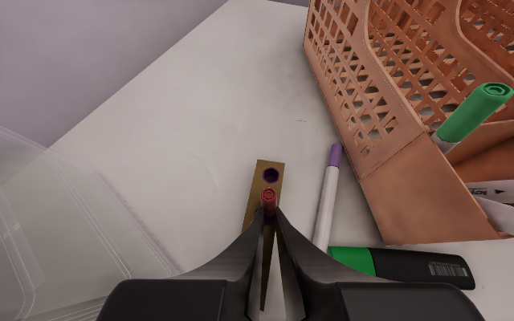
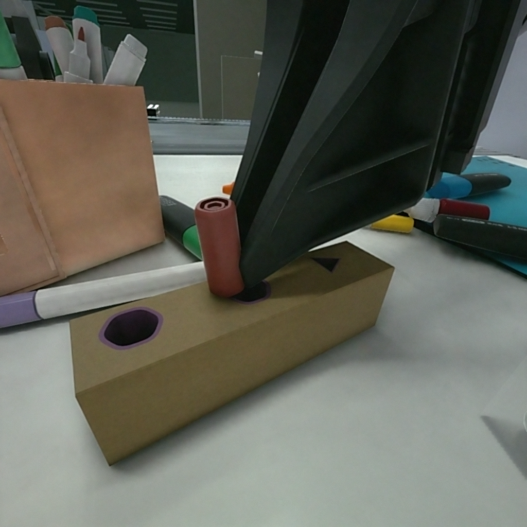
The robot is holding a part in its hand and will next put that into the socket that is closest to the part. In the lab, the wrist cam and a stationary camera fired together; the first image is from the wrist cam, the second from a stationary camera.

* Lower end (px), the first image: (269, 209)
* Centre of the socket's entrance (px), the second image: (247, 288)
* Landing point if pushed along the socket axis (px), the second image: (227, 288)
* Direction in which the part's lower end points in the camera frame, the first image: [0.07, 0.58, 0.81]
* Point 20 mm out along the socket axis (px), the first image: (262, 211)
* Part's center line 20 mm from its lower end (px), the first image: (268, 200)
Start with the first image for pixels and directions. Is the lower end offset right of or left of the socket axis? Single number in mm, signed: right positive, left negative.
4.8
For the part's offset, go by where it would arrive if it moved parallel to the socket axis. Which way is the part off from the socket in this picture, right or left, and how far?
Right, 4.8 mm
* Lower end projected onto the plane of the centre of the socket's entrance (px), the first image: (269, 209)
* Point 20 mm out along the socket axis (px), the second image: (249, 237)
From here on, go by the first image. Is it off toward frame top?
Yes
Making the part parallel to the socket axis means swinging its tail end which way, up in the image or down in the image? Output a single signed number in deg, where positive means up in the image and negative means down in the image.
-8
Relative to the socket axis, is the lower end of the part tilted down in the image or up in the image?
Down
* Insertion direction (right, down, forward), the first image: [0.06, 0.46, 0.88]
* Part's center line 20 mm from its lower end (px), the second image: (219, 236)
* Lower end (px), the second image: (227, 285)
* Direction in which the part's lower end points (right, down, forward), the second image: [0.04, 0.80, 0.61]
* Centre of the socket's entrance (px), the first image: (263, 216)
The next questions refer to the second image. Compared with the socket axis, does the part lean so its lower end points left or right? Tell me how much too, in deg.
Right, 6°
